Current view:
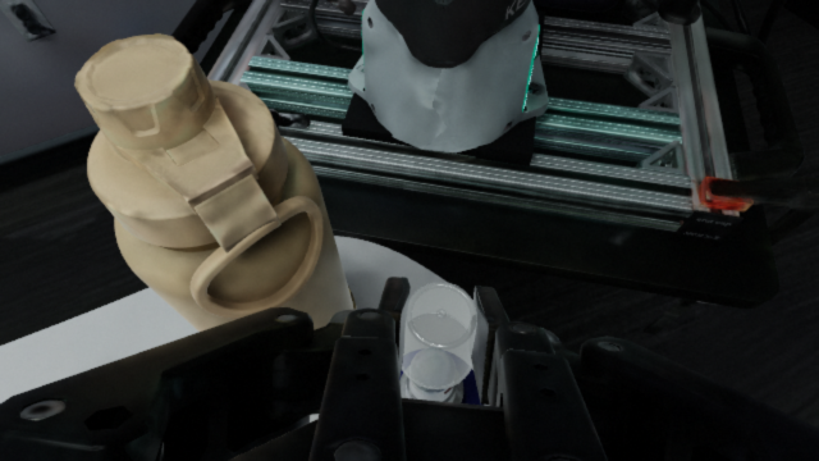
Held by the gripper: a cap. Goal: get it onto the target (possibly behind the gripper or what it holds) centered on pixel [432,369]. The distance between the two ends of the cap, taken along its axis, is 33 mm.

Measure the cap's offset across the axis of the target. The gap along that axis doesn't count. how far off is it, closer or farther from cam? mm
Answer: farther, 2 mm
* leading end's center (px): (435, 349)
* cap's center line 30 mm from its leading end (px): (440, 317)
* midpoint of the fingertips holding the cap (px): (439, 310)
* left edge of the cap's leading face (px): (396, 344)
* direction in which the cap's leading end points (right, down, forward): [-0.01, 0.52, 0.85]
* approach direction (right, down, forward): [0.01, 0.52, 0.85]
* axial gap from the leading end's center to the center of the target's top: 18 mm
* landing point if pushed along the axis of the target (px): (433, 364)
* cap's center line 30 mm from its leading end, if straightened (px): (439, 317)
